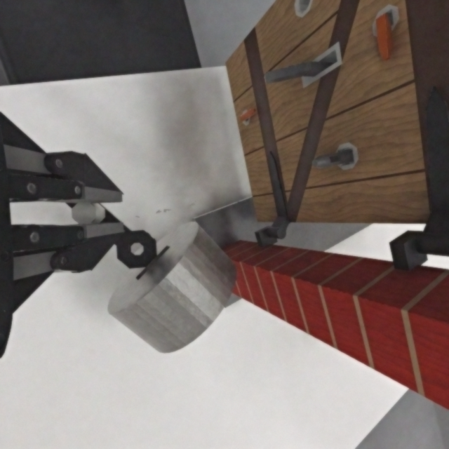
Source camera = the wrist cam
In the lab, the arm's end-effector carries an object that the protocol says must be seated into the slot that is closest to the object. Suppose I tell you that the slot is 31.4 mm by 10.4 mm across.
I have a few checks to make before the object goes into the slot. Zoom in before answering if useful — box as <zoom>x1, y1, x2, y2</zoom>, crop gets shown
<zoom>60, 160, 200, 300</zoom>
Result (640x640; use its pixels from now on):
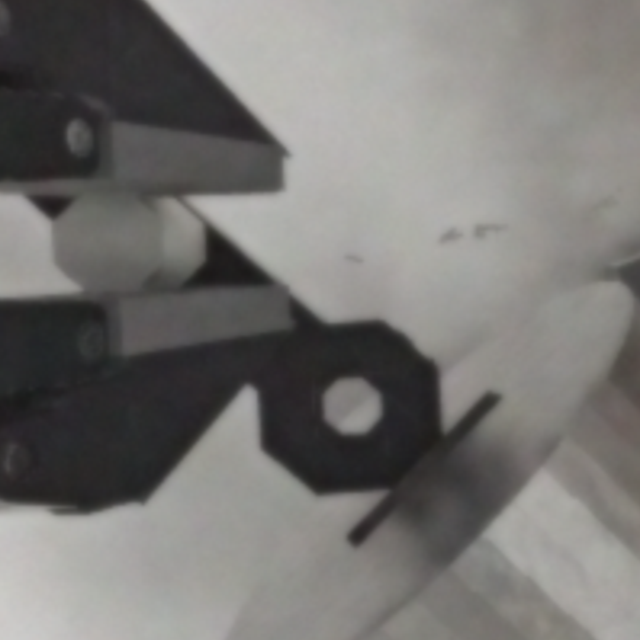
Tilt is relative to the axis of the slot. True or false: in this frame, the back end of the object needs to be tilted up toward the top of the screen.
True
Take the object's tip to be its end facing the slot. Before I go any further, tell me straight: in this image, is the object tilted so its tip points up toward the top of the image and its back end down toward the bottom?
Yes
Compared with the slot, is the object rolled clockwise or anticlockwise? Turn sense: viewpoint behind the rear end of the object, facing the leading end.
clockwise
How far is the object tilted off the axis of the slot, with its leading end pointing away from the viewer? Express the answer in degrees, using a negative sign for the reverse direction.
-9.5
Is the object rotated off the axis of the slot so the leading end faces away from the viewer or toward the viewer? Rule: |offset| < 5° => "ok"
toward
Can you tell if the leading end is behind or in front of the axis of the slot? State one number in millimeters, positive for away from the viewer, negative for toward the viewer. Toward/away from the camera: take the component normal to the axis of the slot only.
-2.2
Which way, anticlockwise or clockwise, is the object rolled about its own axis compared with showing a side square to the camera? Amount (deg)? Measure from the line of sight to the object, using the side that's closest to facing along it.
clockwise, 9.7°
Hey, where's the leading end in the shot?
[417, 461]
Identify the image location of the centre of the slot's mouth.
[424, 466]
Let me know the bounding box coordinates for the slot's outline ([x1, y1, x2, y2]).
[345, 390, 504, 550]
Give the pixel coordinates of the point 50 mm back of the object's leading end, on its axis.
[155, 239]
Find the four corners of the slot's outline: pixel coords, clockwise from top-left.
[487, 390], [504, 396], [355, 550], [345, 536]
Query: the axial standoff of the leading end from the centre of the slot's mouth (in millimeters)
1.9 mm
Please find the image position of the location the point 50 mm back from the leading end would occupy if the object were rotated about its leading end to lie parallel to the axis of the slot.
[161, 224]
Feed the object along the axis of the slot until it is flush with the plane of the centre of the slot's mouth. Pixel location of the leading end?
[426, 469]
